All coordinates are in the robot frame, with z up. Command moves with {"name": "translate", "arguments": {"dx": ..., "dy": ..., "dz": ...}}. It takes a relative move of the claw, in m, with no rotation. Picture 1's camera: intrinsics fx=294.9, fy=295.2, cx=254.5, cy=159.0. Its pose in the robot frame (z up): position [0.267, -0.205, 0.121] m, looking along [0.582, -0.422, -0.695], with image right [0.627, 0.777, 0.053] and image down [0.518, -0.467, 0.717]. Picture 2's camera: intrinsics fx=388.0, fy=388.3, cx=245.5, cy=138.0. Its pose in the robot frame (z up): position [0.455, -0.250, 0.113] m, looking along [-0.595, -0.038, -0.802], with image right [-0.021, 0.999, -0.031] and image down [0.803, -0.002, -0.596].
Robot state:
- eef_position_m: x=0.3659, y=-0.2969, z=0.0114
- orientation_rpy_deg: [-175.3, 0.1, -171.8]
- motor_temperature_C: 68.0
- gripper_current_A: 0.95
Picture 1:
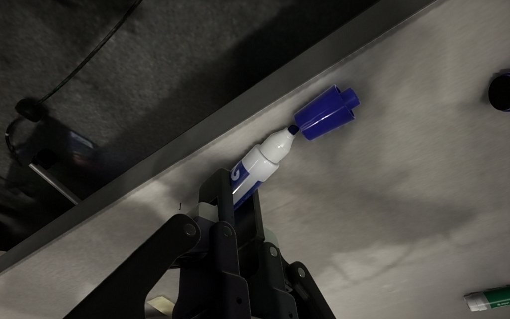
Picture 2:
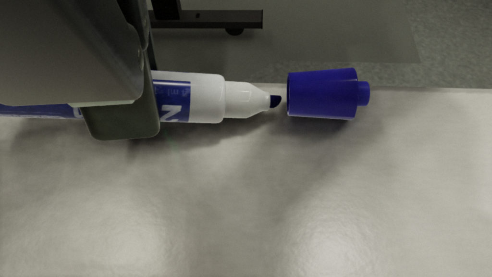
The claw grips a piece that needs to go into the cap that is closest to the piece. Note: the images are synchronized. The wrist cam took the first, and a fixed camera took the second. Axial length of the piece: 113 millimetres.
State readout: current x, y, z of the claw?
x=0.3659, y=-0.2969, z=0.0114

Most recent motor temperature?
68.0 C

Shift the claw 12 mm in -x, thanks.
{"name": "translate", "arguments": {"dx": -0.0120, "dy": 0.0000, "dz": 0.0000}}
